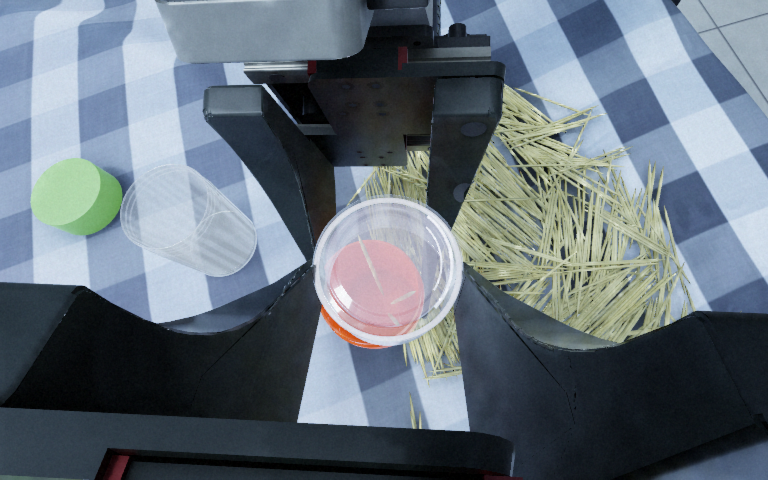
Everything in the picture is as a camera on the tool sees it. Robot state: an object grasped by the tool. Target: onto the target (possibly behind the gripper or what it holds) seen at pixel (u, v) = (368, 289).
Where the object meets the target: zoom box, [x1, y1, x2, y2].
[260, 200, 490, 430]
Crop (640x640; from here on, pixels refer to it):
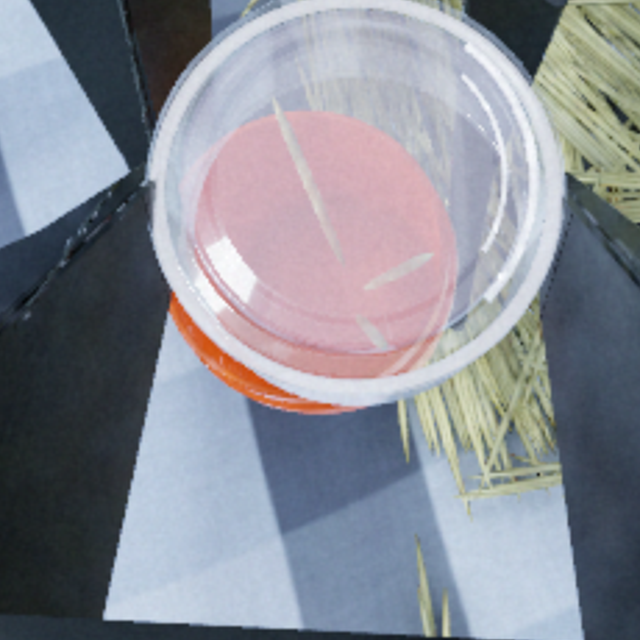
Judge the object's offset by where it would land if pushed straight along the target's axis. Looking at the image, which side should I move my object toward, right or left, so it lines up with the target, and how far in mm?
Left, 9.4 mm
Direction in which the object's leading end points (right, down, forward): [0.01, 0.30, 0.95]
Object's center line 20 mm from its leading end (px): (355, 198)
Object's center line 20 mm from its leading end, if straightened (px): (341, 198)
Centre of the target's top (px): (301, 248)
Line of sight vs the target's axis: 13°
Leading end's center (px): (356, 230)
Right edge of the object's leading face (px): (526, 230)
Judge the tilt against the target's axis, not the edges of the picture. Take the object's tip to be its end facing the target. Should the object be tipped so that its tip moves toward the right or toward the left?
Its tip should move toward the right.
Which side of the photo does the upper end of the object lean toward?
The right.
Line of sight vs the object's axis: 12°
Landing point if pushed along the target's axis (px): (363, 247)
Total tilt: 5°
